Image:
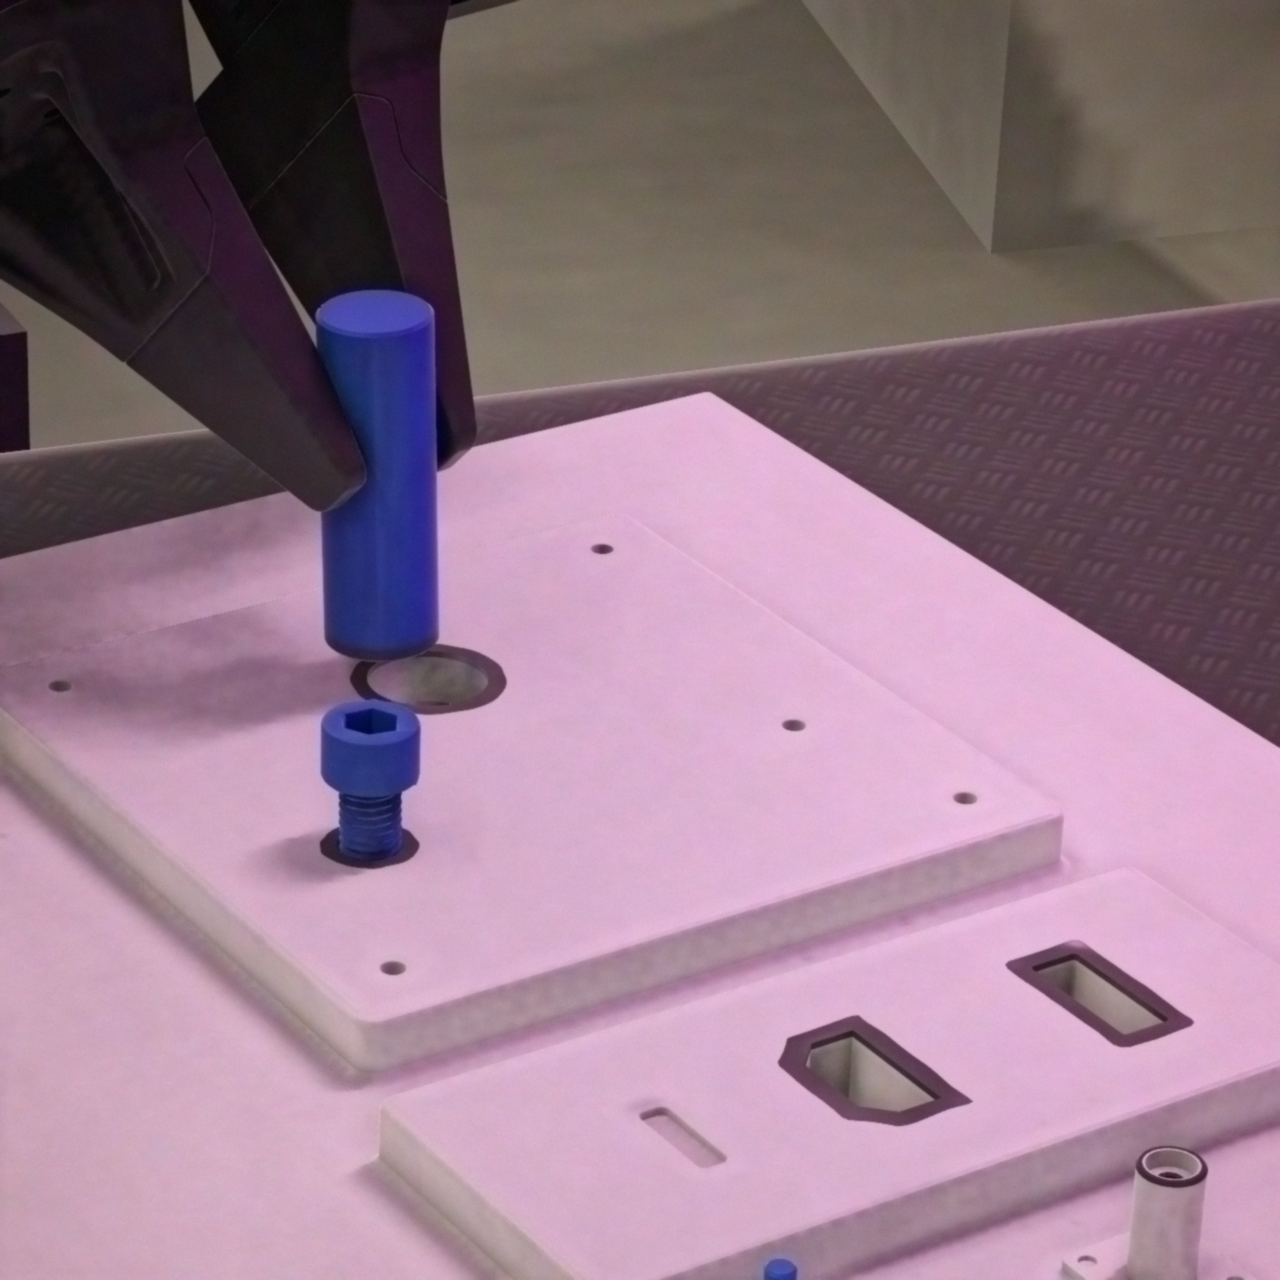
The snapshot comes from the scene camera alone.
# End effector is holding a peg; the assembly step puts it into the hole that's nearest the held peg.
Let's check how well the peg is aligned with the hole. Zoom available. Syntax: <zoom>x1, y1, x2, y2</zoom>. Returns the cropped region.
<zoom>50, 210, 630, 790</zoom>
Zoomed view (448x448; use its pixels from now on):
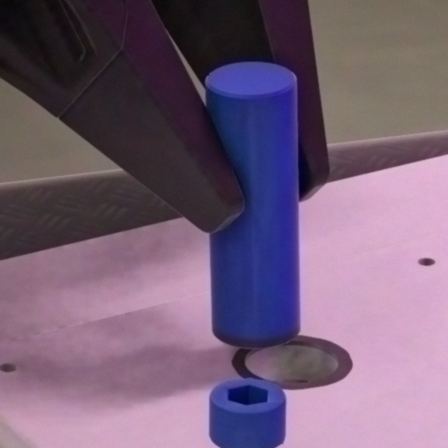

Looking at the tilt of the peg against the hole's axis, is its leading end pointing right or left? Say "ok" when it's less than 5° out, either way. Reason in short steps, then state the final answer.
Leading end at [256, 330]
30 mm back along its center line: [253, 180]
If it were straight, that would be at [258, 180]
The difference has a component of 4.6 px left
At about 5.62 px/mm, that's 4.6 / 5.62 = 0.8 mm
Its back end leans asin(0.8 / 30) = 2° that way, so its leading end points right
Answer: ok

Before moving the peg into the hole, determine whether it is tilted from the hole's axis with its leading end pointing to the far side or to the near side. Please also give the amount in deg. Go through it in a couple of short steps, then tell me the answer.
If it were straight, the peg would be seen about 63° from end-on
It's seen about 63° from end-on
Its back end leans 63 - 63 = 0°
Answer: 0°

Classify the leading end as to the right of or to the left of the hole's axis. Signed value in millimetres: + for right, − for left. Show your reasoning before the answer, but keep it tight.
Leading end at [256, 330], hole at [291, 361]
Gap along the axis ≈ 6.2 mm
Pushed straight in, it lands at [256, 360]
Its miss has a component of 35.6 px left
Scale that way ≈ 5.49 px/mm
Offset = 35.6 / 5.49 = 6.5 mm
Answer: -6.5

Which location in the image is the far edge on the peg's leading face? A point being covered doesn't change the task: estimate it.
[256, 310]

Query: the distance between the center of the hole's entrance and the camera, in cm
69.9 cm

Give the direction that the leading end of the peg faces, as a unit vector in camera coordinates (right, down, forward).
[-0.01, 0.89, 0.45]
